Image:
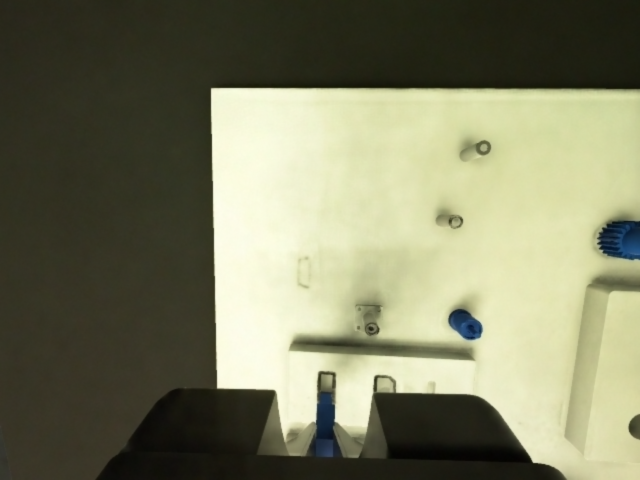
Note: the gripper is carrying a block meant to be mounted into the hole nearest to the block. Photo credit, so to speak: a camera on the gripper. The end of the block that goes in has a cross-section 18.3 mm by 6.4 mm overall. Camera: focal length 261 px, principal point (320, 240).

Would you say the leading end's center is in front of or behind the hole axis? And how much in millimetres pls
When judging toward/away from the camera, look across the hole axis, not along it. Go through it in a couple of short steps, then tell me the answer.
Leading end at (325, 407), hole at (326, 388)
Gap along the axis ≈ 19.0 mm
Pushed straight in, it lands at (326, 385)
Its miss has a component of 3.5 px toward the viewer
Scale that way ≈ 1.45 px/mm
Offset = 3.5 / 1.45 = 2.4 mm
So: in front, 2.4 mm

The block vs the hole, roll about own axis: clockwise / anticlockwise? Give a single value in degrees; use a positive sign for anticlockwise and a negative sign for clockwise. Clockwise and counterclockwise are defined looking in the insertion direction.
-1

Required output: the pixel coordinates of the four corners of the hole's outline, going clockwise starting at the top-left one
(320, 374), (332, 374), (331, 402), (320, 402)

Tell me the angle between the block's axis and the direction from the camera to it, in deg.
38 deg

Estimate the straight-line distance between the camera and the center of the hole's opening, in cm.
19.2 cm

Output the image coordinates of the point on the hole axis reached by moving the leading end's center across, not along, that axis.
(325, 411)

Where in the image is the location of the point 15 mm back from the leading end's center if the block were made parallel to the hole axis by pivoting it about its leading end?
(324, 429)
